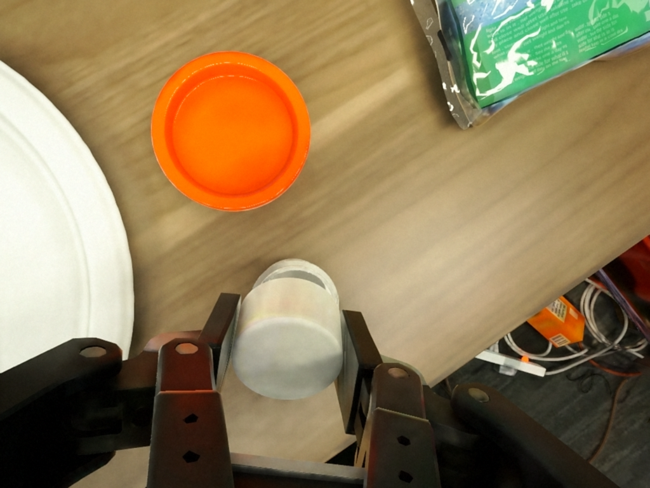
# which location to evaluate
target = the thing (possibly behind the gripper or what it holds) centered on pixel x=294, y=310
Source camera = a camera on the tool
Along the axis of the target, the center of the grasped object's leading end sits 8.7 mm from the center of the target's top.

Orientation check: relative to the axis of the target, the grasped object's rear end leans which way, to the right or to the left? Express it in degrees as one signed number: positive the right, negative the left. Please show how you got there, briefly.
Leading end at (289, 318)
20 mm back along its center line: (287, 364)
If it were straight, that would be at (289, 330)
The difference has a component of 2.9 px to the left
At about 3.55 px/mm, that's 2.9 / 3.55 = 0.8 mm
Its rear end leans asin(0.8 / 20) = 2° that way, so its leading end points to the right
=> -2

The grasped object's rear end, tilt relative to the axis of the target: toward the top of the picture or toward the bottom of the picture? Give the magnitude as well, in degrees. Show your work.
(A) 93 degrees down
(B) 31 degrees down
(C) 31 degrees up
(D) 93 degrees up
Leading end at (289, 318)
20 mm back along its center line: (287, 364)
If it were straight, that would be at (289, 330)
The difference has a component of 36.0 px toward the bottom of the picture
At about 3.54 px/mm, that's 36.0 / 3.54 = 10.2 mm
Its rear end leans asin(10.2 / 20) = 31° that way, so its leading end points toward the top of the picture
=> B

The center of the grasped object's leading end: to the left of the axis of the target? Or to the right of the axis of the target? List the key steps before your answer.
Leading end at (289, 318), target at (294, 310)
Gap along the axis ≈ 8.7 mm
Pushed straight on, it lands at (289, 314)
Its miss has a component of 5.1 px to the left
Scale that way ≈ 2.92 px/mm
Offset = 5.1 / 2.92 = 1.7 mm
=> Left

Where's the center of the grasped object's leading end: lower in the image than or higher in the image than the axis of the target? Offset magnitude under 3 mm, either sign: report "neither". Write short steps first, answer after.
Leading end at (289, 318), target at (294, 310)
Gap along the axis ≈ 8.7 mm
Pushed straight on, it lands at (289, 314)
Its miss has a component of 4.3 px toward the bottom of the picture
Scale that way ≈ 2.91 px/mm
Offset = 4.3 / 2.91 = 1.5 mm
=> neither
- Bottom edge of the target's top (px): (294, 353)
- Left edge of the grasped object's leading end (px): (238, 318)
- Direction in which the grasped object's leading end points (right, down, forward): [-0.03, -0.51, 0.86]
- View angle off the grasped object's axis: 40 degrees
